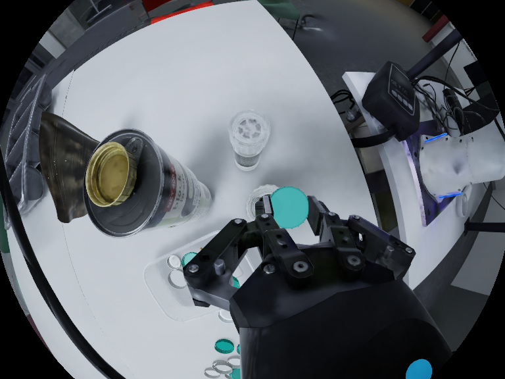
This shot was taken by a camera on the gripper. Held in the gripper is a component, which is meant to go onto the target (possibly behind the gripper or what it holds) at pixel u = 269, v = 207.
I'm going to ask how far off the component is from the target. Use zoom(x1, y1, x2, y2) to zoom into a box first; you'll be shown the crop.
zoom(220, 160, 350, 290)
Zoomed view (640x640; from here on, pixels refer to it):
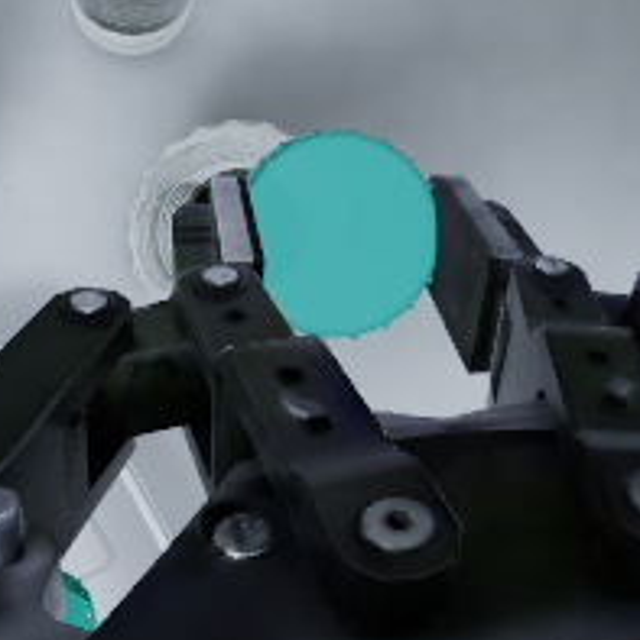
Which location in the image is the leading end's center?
(331, 234)
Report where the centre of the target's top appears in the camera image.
(242, 232)
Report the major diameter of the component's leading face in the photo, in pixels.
206
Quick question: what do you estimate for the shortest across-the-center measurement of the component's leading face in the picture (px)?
199
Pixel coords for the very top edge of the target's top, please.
(242, 117)
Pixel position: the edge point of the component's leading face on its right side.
(430, 232)
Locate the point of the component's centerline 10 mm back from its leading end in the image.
(340, 234)
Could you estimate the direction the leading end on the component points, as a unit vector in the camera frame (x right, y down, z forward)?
[0.02, 0.09, 1.00]
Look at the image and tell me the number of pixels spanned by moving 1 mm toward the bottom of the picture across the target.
4.9
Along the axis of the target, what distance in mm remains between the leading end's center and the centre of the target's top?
Hard to tell from nearly end-on: about 0 to 18 mm. A side view would settle it.
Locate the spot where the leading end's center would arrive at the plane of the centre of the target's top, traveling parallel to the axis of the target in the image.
(319, 234)
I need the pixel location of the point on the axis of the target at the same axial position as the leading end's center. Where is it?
(250, 231)
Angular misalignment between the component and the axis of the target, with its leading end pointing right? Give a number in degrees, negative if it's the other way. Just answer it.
4
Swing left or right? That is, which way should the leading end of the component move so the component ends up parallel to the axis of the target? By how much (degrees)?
4° left
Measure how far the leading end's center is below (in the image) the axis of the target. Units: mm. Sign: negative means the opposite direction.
0.6
